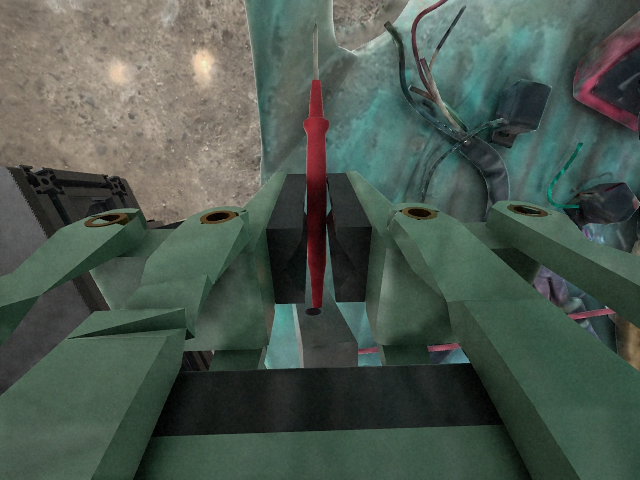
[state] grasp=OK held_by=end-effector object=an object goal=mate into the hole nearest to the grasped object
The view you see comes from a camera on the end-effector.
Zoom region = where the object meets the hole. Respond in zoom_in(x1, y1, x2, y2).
zoom_in(240, 210, 370, 340)
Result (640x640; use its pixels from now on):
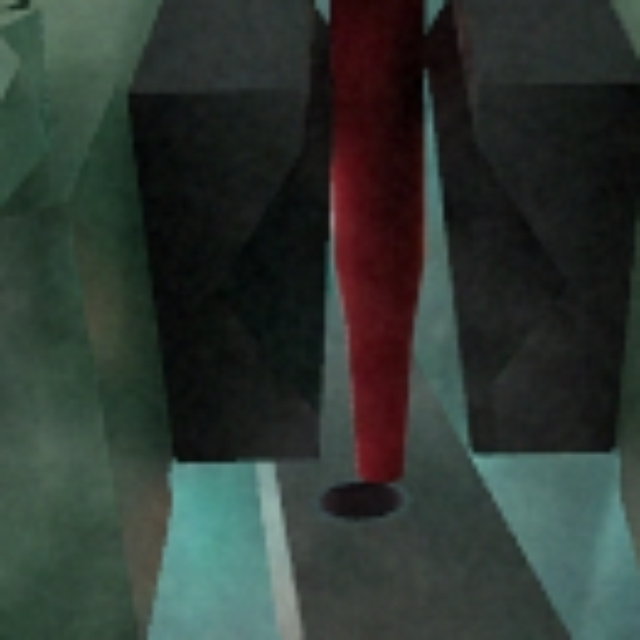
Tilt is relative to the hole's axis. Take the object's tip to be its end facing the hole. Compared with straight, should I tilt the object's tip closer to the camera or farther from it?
Farther from the camera.
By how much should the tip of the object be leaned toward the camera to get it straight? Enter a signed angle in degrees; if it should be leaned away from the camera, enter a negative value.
-7°
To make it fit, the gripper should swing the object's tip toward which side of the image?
Right
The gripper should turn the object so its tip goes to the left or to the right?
So the tip goes to the right.
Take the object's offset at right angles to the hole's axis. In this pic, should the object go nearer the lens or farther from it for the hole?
Farther
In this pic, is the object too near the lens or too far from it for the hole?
Too near
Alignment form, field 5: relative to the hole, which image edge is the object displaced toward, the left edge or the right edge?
Right edge
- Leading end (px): (380, 475)
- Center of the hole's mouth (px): (361, 500)
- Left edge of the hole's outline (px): (318, 502)
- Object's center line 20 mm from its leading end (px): (378, 232)
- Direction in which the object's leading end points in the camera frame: [0.01, 1.00, 0.04]
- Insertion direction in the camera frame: [0.03, 0.99, 0.17]
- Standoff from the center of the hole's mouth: 5 mm
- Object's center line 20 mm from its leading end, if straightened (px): (372, 238)
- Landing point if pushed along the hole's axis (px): (382, 529)
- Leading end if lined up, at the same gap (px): (359, 448)
